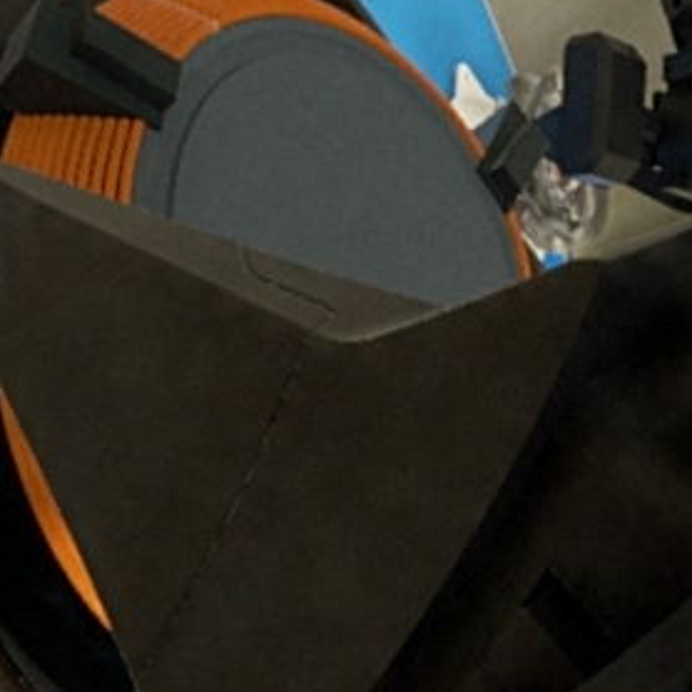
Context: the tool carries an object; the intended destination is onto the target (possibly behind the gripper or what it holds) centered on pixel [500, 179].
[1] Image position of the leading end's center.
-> (542, 162)
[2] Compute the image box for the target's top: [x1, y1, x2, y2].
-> [441, 92, 552, 271]
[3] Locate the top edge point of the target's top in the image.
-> (459, 95)
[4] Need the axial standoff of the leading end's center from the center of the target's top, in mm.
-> 27.8
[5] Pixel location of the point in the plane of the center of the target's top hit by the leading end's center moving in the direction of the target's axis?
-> (509, 185)
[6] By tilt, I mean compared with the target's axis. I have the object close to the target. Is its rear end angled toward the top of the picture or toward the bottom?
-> Bottom
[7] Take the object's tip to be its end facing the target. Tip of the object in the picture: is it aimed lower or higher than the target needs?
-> higher
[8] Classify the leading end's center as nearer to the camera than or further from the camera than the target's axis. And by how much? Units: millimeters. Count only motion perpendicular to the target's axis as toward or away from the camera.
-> Hard to tell from this view: probably between 2.0 mm nearer and 10.0 mm further. A closer look or another angle would help.
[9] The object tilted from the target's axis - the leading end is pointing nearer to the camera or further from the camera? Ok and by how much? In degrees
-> 3 degrees further
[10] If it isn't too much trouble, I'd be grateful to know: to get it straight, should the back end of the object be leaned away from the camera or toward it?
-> Away
